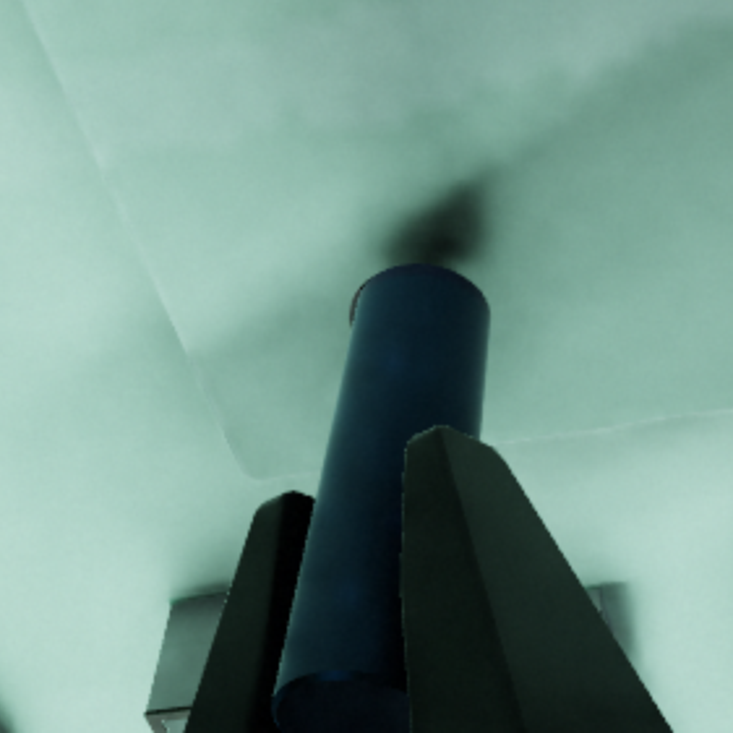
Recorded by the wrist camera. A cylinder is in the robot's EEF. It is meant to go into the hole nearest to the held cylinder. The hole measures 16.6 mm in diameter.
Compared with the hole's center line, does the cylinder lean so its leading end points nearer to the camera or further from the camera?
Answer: nearer
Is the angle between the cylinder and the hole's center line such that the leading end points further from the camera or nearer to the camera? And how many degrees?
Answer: 4.8° nearer
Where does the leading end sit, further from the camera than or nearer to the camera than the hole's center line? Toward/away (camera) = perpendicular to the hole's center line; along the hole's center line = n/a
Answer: nearer
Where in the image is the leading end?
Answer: x=424, y=310
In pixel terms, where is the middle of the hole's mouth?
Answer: x=417, y=318
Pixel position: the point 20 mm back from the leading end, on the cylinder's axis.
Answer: x=403, y=448
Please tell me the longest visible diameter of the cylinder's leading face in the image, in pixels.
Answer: 134
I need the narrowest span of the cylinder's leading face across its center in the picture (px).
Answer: 95
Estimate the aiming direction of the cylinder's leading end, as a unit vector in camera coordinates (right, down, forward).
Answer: [0.12, -0.58, 0.81]
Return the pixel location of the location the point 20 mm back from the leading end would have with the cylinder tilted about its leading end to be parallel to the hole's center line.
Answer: x=419, y=438
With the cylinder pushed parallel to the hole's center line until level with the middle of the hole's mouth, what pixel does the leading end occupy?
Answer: x=425, y=271
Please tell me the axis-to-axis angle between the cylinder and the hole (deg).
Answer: 6.5
